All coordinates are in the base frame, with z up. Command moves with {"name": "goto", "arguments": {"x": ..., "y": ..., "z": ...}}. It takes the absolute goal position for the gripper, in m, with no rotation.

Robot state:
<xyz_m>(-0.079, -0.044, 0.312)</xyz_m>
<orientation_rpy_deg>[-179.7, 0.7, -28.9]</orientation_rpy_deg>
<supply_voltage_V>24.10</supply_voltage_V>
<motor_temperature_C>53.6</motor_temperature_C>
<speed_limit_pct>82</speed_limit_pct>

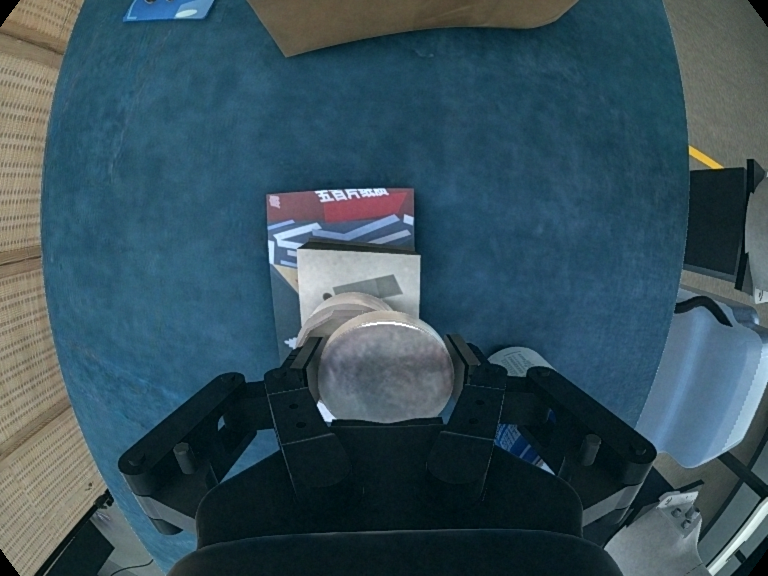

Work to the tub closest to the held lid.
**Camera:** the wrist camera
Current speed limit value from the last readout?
82%

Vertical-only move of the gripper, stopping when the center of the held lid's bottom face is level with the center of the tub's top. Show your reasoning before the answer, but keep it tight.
Now at (-0.079, -0.044, 0.312)
Move by (0.000, 0.000, -0.005)
x: -0.079 + 0.000 = -0.079
y: -0.044 + 0.000 = -0.044
z: 0.312 - 0.005 = 0.307
Answer: {"name": "goto", "arguments": {"x": -0.079, "y": -0.044, "z": 0.307}}

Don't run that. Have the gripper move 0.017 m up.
{"name": "goto", "arguments": {"x": -0.079, "y": -0.044, "z": 0.329}}
